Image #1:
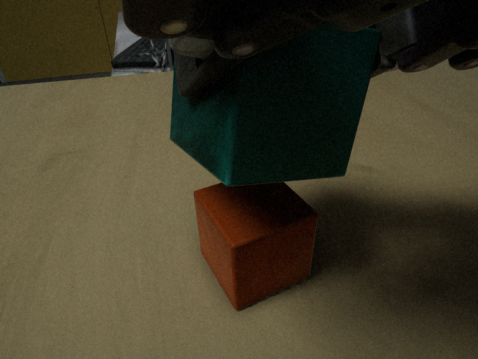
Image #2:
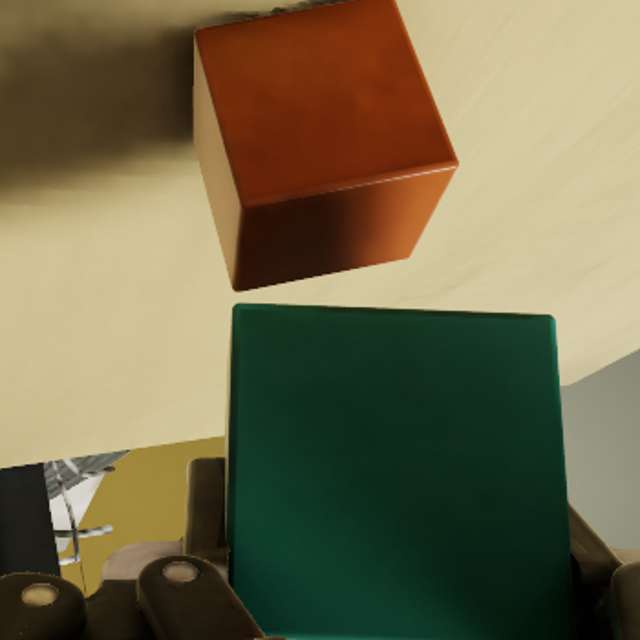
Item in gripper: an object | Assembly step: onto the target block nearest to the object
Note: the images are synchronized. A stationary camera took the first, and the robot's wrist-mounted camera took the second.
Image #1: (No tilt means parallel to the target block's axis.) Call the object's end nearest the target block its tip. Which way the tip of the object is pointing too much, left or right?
It points too much to the left.
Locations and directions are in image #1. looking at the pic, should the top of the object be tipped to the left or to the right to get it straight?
left
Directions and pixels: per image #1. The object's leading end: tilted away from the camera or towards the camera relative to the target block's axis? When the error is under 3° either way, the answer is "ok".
towards
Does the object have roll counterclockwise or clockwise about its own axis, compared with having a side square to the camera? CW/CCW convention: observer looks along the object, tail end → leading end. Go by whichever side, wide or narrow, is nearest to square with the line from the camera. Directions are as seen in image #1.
counterclockwise
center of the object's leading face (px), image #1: (253, 158)
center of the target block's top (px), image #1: (253, 201)
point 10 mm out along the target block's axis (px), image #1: (253, 181)
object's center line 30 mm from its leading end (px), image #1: (266, 78)
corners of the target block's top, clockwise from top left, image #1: (191, 190), (269, 166), (320, 213), (230, 248)
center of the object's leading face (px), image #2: (367, 338)
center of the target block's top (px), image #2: (336, 236)
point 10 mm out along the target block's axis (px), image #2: (351, 283)
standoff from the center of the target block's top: 21 mm
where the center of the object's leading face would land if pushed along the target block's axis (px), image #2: (335, 237)
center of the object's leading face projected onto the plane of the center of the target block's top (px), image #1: (253, 201)
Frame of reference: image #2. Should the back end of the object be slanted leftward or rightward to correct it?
It should be slanted rightward.
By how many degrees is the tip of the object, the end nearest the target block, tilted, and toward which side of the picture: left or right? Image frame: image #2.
16° to the right
